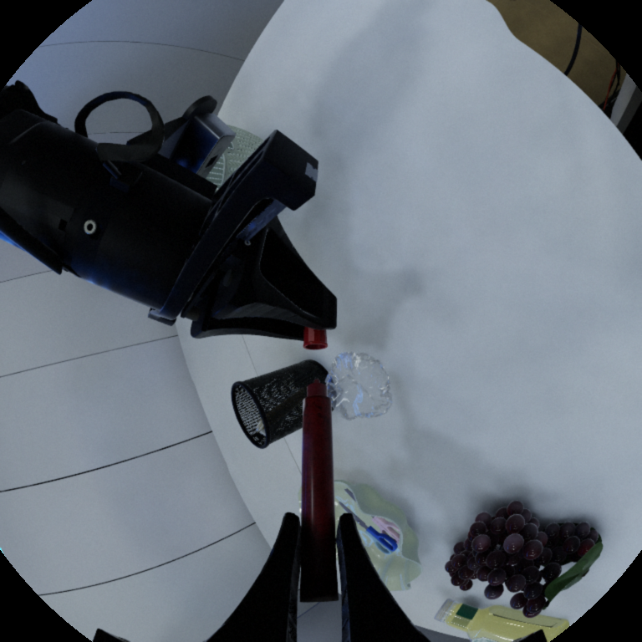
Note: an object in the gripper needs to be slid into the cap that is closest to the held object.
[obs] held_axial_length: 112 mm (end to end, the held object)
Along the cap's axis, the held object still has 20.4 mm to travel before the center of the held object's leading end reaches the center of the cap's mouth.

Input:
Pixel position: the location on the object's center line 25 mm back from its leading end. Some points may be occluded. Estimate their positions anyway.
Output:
(317, 422)
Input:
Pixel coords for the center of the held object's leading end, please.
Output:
(317, 379)
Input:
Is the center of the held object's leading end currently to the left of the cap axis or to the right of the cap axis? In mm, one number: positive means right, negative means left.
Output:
0.3
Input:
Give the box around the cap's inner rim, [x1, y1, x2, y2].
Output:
[305, 344, 325, 349]
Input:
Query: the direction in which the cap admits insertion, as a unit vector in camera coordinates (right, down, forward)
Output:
[-0.04, -0.94, 0.35]
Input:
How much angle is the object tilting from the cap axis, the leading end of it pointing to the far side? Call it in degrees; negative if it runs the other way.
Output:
22.3
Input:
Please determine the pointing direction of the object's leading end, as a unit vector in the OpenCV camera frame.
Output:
[-0.01, -0.74, 0.68]
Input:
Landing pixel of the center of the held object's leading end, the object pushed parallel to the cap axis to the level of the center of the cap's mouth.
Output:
(315, 342)
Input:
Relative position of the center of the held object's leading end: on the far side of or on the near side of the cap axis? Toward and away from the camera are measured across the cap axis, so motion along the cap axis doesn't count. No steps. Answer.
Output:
Near side
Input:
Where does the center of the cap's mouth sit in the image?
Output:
(315, 346)
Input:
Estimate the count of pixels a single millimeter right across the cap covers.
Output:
1.7
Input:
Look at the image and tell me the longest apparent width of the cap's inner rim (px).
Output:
20 px
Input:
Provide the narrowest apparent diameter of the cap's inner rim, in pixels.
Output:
5 px
